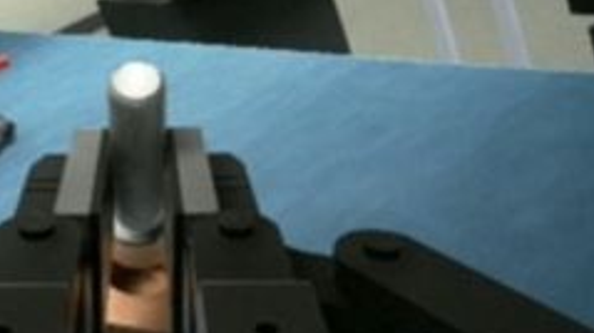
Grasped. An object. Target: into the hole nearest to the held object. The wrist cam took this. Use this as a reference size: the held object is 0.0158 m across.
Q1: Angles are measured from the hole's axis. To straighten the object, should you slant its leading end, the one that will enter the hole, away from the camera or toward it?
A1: toward

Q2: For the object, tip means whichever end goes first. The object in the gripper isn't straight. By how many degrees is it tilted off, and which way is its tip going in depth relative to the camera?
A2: 12°, tip away from the camera
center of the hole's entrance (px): (140, 263)
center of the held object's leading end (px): (139, 236)
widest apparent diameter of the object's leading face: 77 px
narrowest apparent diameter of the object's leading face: 67 px
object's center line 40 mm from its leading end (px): (137, 116)
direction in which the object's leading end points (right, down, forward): [0.00, 0.65, 0.76]
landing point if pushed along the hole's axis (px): (139, 256)
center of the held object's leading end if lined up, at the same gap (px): (140, 243)
